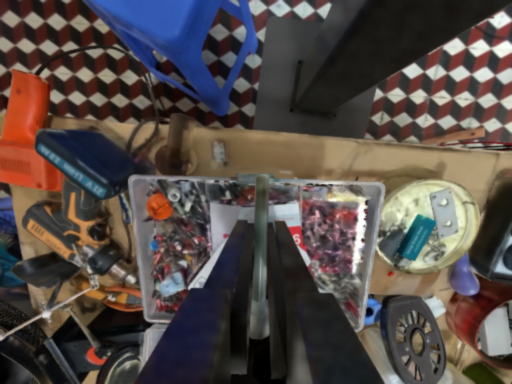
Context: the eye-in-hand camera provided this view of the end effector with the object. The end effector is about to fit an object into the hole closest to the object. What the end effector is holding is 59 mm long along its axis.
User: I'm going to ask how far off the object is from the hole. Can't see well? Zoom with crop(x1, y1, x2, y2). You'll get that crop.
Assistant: crop(200, 184, 400, 384)
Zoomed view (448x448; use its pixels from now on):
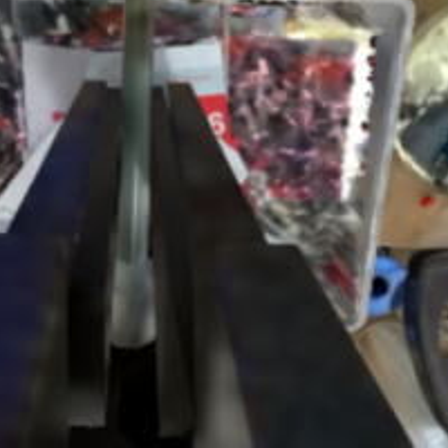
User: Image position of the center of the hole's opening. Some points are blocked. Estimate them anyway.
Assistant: (156, 404)
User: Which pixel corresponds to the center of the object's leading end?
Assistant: (127, 330)
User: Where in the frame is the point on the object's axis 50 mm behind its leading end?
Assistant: (143, 35)
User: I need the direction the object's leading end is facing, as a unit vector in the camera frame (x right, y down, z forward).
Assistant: [-0.05, 1.00, 0.05]
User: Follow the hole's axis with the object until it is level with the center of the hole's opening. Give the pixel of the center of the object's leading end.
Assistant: (125, 373)
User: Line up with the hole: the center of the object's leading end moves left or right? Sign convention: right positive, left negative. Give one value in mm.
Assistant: 5.5
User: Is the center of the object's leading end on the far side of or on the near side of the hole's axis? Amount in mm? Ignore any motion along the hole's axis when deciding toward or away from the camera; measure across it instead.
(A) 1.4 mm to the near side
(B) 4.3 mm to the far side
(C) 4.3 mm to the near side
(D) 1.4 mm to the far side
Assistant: B
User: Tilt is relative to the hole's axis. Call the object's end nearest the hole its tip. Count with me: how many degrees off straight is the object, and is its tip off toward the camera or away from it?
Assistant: 8 degrees, toward the camera.
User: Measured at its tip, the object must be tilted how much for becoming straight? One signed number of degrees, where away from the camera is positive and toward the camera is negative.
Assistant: +8°
